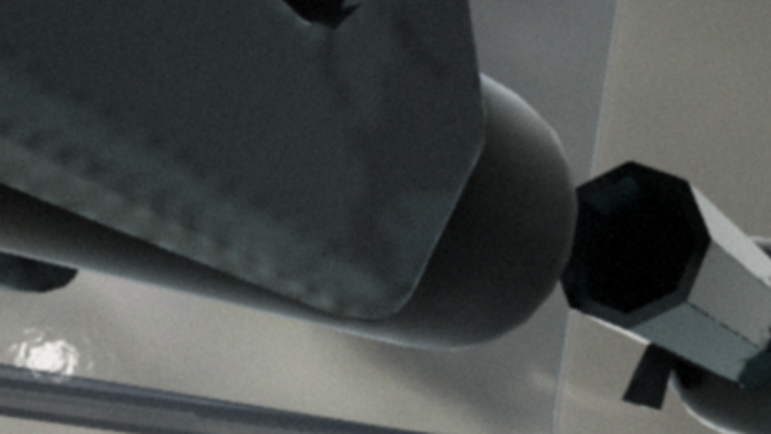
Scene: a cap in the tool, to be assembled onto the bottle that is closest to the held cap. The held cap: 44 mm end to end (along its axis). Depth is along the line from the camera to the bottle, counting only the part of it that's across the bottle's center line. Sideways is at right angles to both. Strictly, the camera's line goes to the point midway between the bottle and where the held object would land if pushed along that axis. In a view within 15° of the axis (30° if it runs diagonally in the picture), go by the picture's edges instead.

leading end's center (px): (455, 217)
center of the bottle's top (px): (628, 244)
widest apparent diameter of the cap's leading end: 270 px
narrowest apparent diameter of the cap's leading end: 234 px
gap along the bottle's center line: 19.2 mm
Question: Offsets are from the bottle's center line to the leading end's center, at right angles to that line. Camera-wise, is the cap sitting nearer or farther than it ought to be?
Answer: farther
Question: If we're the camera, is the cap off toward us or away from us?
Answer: away from us
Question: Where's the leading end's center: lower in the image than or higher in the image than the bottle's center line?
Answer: lower
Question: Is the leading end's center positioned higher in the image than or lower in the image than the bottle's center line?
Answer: lower
